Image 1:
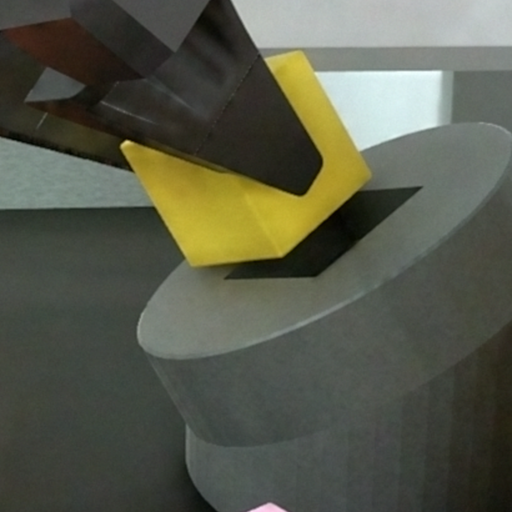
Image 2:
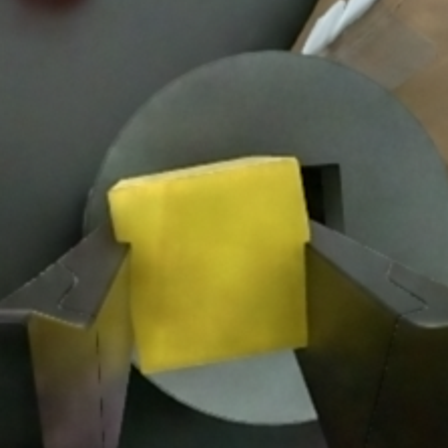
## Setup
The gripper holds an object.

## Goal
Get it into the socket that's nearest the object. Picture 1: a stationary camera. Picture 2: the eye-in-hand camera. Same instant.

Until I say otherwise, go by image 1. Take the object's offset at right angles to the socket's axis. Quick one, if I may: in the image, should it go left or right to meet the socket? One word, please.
right
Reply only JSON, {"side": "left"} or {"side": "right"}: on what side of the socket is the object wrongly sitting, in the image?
{"side": "left"}
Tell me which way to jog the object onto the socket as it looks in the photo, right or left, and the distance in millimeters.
Right, 6.9 millimeters
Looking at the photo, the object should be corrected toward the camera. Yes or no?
Yes
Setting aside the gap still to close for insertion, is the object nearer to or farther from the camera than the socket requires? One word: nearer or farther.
farther
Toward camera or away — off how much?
18.1 mm away from the camera.
